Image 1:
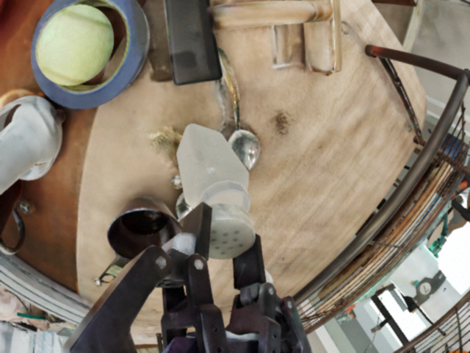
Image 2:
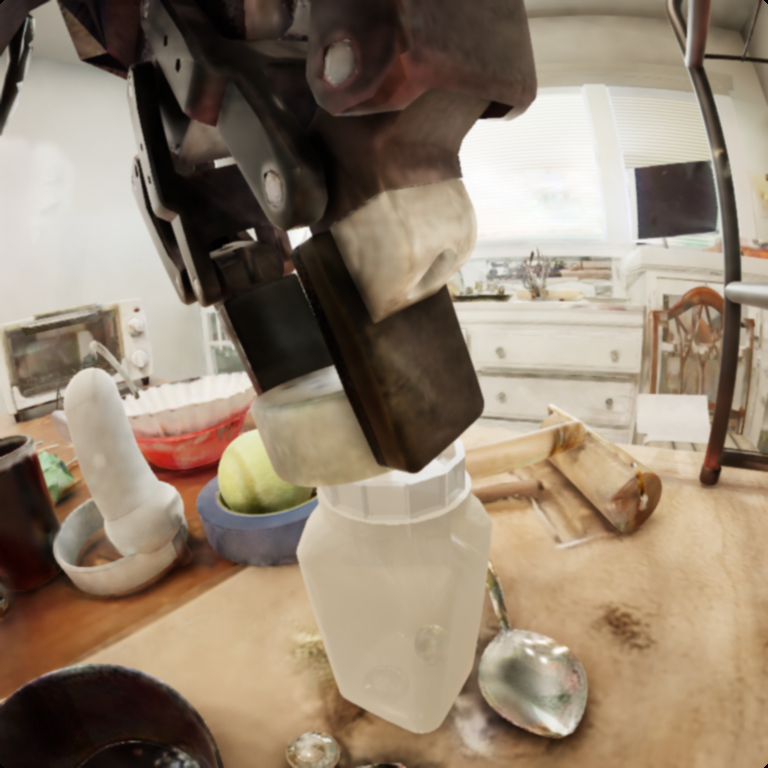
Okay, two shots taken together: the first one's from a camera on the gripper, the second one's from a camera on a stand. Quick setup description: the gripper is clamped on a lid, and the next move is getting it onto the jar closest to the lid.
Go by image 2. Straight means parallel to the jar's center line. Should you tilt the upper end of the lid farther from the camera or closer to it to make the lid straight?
closer
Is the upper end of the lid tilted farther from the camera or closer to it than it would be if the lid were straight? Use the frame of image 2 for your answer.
farther
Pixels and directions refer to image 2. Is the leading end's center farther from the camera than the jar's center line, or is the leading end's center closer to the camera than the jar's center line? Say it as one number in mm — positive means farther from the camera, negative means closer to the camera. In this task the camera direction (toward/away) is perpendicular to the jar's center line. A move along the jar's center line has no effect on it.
-6.7
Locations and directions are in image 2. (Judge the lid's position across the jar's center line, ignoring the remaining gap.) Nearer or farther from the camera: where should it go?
farther
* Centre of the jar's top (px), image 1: (226, 210)
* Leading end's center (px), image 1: (222, 224)
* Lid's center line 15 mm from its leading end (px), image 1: (223, 241)
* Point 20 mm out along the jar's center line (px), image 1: (235, 230)
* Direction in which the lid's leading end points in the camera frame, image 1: [-0.10, -0.55, 0.83]
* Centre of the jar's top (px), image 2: (391, 449)
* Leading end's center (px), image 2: (364, 442)
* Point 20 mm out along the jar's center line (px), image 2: (385, 367)
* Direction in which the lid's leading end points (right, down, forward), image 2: [0.28, 0.94, 0.20]
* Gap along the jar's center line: 5.4 mm
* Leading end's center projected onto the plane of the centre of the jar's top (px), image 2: (366, 464)
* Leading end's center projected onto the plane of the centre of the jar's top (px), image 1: (220, 219)
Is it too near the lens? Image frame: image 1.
No
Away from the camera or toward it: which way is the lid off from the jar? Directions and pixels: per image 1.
away
